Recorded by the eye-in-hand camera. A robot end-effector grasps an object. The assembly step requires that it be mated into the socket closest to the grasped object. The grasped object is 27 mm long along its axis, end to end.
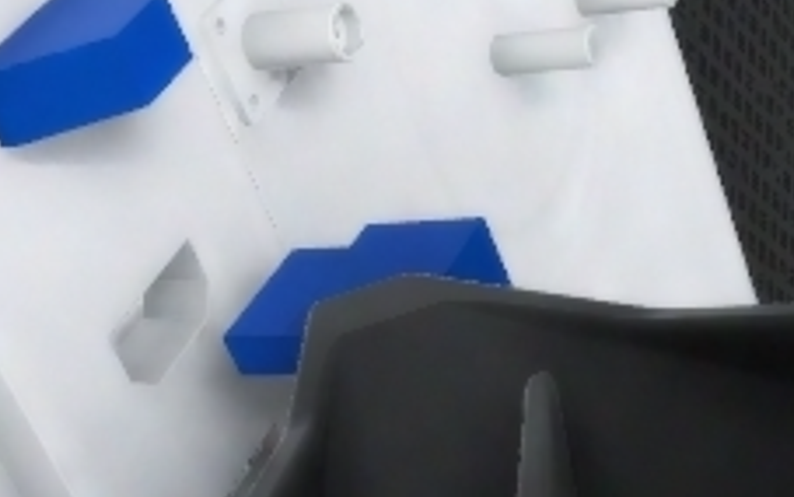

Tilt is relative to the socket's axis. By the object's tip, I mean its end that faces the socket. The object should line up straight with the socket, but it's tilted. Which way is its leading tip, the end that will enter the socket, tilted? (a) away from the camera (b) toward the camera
a

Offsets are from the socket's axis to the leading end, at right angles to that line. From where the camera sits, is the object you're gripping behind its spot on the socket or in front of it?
Behind

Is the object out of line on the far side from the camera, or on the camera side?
On the far side from the camera, 5 mm.

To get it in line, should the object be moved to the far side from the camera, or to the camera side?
To the camera side, 5 mm.
